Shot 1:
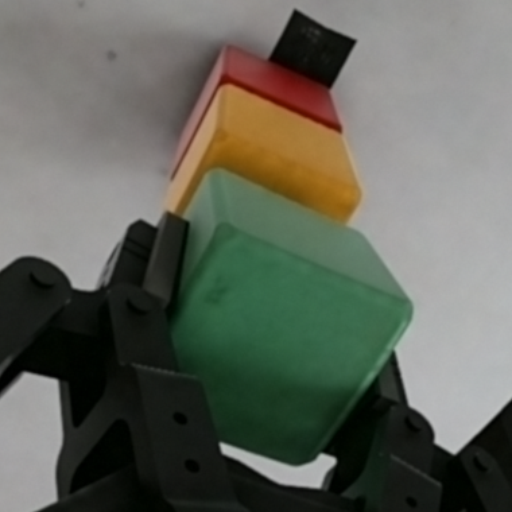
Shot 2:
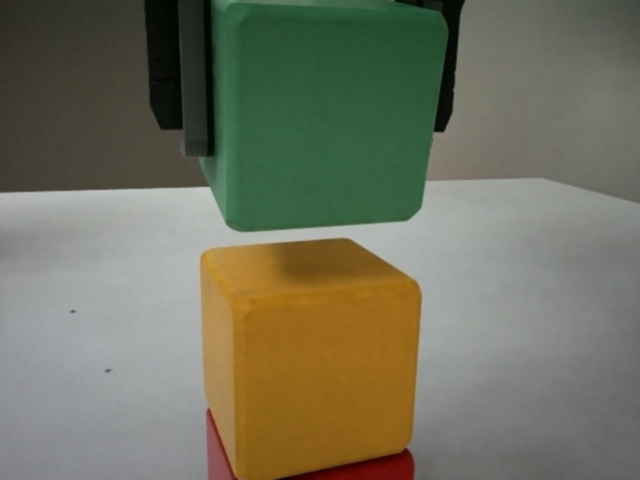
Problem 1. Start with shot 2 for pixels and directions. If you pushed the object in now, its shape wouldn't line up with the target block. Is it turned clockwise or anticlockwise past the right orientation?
It's turned clockwise past it.

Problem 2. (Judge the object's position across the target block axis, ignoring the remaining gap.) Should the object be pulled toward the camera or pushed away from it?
pulled

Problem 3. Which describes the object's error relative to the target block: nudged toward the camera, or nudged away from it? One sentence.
It's nudged away from the camera.

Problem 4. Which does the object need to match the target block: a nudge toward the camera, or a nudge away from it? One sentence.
It needs a nudge toward the camera.

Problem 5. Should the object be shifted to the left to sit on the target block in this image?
No

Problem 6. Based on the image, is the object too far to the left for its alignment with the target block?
Yes

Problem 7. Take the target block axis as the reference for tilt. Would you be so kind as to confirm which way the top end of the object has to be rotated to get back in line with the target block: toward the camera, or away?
Away

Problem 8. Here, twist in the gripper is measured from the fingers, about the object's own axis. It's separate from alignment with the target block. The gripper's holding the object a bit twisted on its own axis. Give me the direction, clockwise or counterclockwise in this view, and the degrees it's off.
Counterclockwise, 2°

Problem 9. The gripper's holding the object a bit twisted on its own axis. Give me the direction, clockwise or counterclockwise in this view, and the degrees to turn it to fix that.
Clockwise, 2°

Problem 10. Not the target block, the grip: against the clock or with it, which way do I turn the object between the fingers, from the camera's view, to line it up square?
with

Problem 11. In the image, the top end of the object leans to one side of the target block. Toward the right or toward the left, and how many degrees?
Toward the right, 3°
